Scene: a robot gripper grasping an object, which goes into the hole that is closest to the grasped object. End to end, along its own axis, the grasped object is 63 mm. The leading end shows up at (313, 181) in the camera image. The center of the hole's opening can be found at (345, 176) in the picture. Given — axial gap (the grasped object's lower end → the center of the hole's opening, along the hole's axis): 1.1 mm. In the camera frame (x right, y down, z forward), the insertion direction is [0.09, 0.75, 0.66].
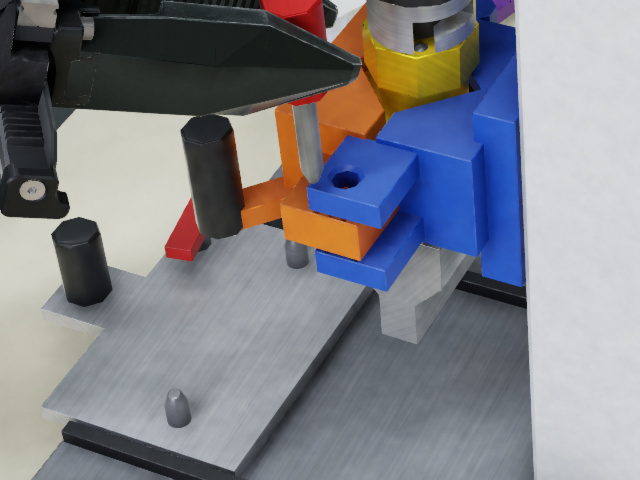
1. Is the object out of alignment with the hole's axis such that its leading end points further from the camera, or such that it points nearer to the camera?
further
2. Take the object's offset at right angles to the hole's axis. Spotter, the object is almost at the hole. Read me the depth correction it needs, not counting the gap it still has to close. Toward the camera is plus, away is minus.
-1.5 mm
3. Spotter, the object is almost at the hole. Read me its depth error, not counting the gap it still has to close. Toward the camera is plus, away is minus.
+1.5 mm
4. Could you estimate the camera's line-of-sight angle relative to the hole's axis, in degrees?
50.3
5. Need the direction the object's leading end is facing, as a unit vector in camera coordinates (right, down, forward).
[0.09, 0.71, 0.70]
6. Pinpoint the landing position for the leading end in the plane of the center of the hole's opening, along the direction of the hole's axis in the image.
(314, 184)
